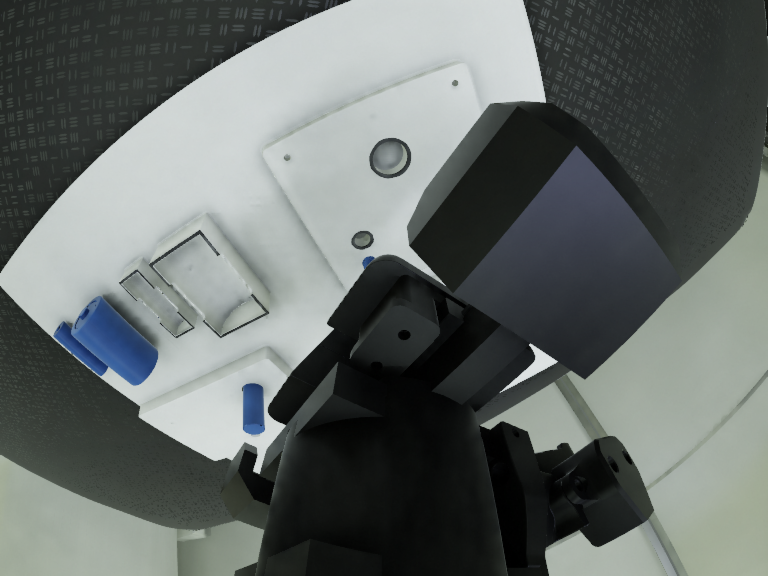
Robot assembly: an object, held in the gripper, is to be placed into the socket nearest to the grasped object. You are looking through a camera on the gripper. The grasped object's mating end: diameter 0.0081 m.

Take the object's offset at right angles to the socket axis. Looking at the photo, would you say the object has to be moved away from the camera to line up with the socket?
No

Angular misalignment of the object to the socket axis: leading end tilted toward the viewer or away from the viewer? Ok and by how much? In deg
Hard to tell from this view: probably between 22 degrees toward and 9 degrees away. I'd look again from closer, or from another side.

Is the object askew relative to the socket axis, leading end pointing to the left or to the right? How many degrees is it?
Hard to tell from this view: probably between 25 degrees left and 6 degrees right. I'd look again from closer, or from another side.

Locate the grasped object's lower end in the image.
(369, 261)

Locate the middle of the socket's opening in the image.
(362, 240)

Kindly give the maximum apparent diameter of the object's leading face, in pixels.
15 px

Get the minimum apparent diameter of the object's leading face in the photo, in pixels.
11 px

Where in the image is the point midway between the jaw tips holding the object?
(385, 285)

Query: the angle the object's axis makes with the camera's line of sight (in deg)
42 degrees

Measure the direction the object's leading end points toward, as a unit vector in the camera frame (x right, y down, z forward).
[-0.32, -0.66, 0.68]

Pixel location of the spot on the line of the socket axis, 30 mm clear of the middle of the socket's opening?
(374, 271)

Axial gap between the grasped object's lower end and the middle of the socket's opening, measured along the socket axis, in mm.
14 mm

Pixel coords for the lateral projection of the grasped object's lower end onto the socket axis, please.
(367, 253)

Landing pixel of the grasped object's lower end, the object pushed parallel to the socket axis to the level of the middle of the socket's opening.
(364, 248)
